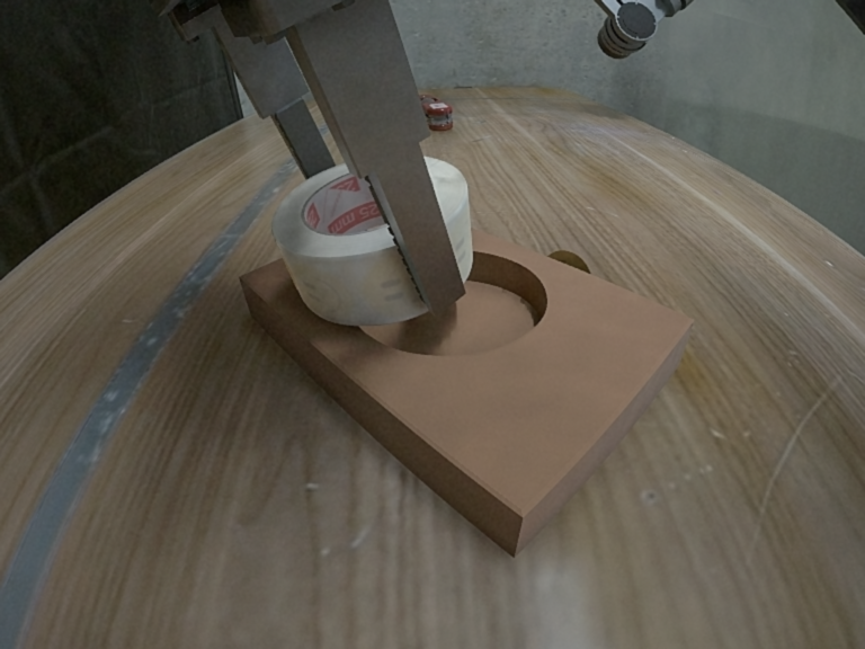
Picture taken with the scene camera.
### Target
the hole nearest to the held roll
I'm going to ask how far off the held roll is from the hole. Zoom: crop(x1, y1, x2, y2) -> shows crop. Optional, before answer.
crop(210, 20, 660, 470)
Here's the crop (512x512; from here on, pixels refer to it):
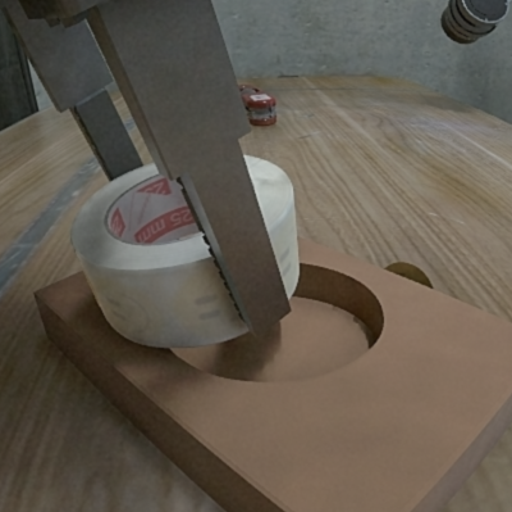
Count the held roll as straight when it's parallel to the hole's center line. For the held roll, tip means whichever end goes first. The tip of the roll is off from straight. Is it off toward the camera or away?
away
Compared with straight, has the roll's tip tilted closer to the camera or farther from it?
Farther from the camera.
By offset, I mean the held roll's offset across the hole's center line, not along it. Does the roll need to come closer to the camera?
Yes.
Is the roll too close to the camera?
No.
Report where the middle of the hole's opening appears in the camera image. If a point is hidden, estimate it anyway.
(271, 310)
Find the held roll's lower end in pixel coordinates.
(197, 277)
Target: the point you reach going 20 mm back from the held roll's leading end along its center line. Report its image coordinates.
(184, 227)
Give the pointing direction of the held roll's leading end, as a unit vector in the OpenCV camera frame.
[0.13, 0.68, 0.72]
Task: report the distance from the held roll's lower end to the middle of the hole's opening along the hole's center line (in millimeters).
8 mm
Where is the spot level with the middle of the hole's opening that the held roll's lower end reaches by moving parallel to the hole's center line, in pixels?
(200, 297)
